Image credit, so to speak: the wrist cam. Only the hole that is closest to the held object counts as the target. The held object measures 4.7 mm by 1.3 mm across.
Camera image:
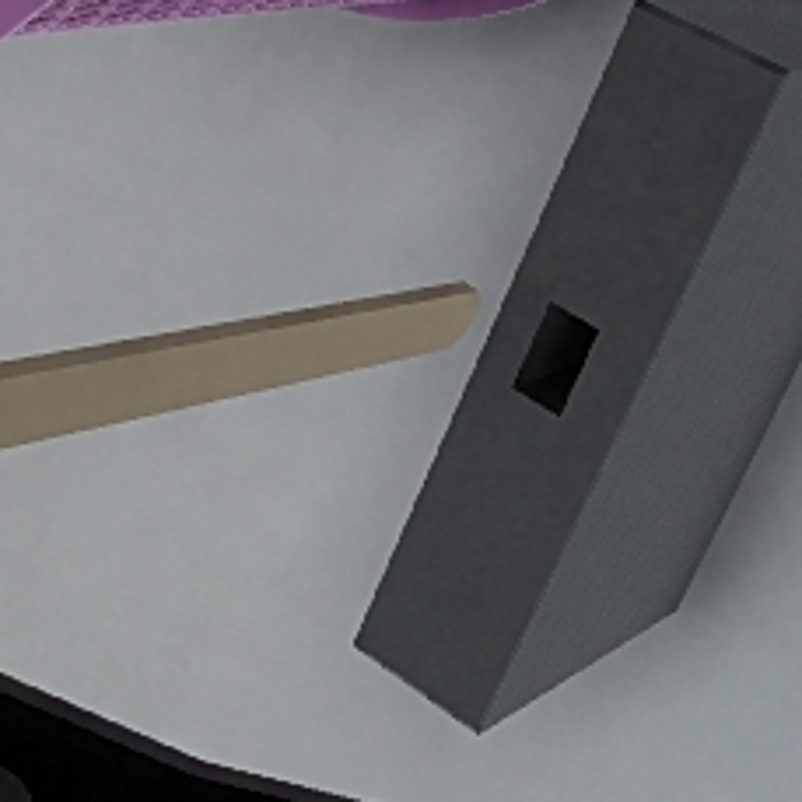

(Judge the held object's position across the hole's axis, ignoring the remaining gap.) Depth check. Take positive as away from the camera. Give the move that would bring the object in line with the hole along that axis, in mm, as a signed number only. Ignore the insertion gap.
+6.9
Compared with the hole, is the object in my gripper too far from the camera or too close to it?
It's too close to the camera.
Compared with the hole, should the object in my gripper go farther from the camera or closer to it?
It should go farther from the camera.
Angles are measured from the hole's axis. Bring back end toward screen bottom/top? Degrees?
Toward screen bottom, 1.9°
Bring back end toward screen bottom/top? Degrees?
Toward screen bottom, 1.9°
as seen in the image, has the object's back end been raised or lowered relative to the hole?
it's been raised.
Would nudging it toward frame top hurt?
Yes
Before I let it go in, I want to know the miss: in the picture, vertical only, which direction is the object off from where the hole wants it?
Up
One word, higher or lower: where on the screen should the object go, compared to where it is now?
lower
